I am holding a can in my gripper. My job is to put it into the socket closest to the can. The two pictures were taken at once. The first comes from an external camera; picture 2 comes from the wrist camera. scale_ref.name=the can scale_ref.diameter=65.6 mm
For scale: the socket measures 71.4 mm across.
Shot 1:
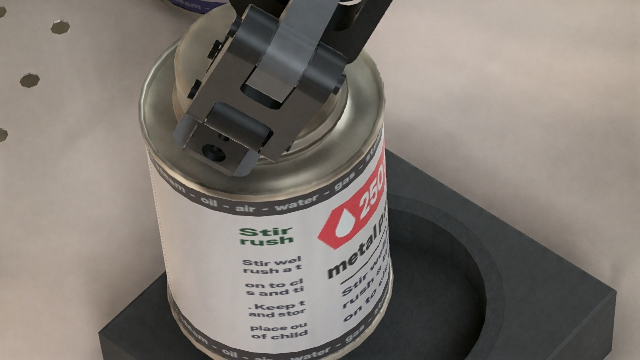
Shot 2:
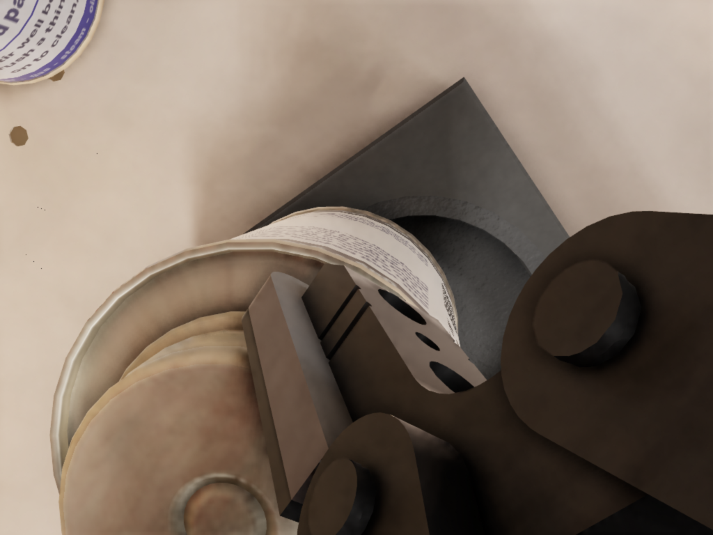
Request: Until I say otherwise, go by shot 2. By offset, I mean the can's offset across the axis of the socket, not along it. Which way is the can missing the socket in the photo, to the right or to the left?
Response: It's missing it to the left.
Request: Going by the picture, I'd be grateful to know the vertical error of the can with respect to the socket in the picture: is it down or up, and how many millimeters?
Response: Up, 5.9 mm
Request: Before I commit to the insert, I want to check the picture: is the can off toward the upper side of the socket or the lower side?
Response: It's off toward the upper side in the picture.
